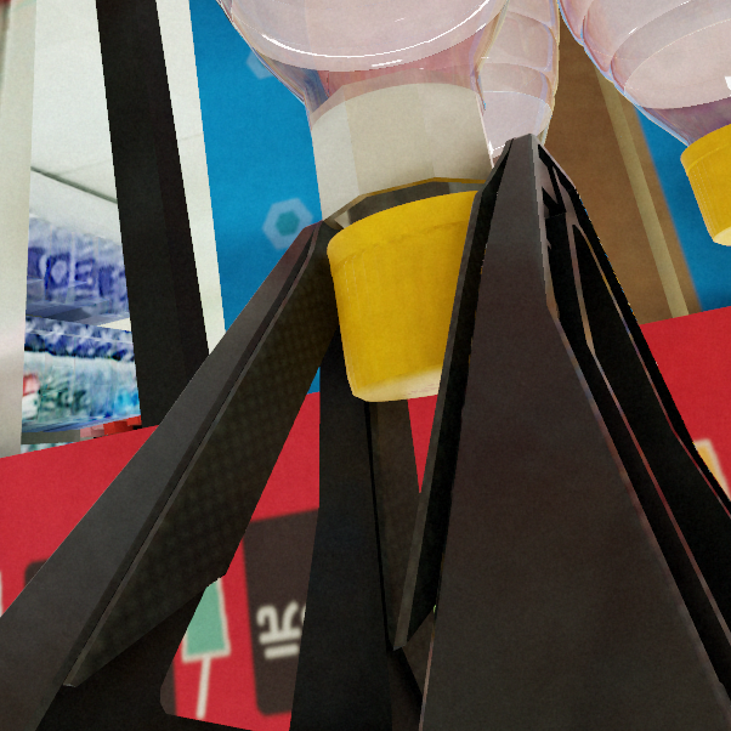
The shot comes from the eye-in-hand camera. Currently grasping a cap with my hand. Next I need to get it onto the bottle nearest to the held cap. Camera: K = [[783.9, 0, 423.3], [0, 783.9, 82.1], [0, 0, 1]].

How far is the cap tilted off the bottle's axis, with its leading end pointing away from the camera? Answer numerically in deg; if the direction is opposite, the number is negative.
1

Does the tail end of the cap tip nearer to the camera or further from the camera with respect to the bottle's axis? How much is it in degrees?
nearer, 1°

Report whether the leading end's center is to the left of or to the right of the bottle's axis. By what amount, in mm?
right, 3 mm

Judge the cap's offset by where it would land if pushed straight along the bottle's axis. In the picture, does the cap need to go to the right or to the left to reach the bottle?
It needs to go to the left.

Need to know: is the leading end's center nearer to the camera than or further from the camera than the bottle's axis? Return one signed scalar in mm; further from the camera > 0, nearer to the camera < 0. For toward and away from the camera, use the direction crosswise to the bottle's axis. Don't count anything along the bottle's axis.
-3

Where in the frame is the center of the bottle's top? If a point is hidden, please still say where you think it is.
[415, 209]

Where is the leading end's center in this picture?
[442, 231]

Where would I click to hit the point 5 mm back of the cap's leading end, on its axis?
[450, 267]

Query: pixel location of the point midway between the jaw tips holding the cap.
[445, 218]

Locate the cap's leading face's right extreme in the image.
[556, 209]

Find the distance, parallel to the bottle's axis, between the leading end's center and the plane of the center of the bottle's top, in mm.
4 mm

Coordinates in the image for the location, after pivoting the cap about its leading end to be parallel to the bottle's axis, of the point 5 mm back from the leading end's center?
[450, 267]

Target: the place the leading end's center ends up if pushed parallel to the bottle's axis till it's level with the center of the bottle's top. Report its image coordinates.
[436, 200]
